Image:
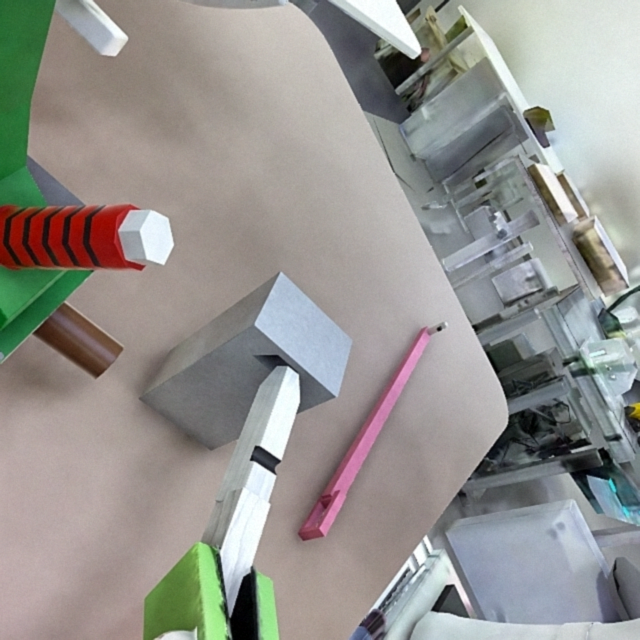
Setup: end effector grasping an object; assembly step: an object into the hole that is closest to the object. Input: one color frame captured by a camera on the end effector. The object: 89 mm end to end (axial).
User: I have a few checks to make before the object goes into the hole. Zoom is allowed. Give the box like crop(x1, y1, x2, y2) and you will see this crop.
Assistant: crop(180, 320, 360, 500)
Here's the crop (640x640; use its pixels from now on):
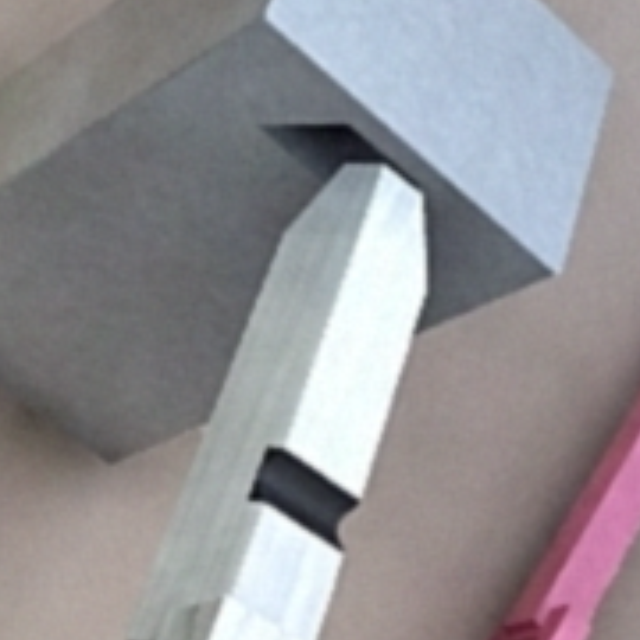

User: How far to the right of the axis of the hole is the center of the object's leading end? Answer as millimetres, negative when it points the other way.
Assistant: 5.8

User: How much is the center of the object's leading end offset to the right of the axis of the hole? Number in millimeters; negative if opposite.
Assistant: 5.8

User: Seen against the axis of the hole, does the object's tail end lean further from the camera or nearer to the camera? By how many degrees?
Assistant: Further, 3°

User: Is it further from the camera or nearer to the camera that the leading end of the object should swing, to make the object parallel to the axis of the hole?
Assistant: Further

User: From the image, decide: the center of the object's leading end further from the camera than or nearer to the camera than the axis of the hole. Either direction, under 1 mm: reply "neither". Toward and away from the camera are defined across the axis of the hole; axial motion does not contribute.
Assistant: Nearer

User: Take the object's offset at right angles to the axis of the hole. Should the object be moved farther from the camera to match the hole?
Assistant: Yes
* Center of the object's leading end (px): (384, 178)
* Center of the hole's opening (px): (339, 156)
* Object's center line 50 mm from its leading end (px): (241, 582)
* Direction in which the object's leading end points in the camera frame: [0.23, -0.70, 0.68]
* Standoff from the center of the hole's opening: 2.0 mm
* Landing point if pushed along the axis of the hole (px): (389, 165)
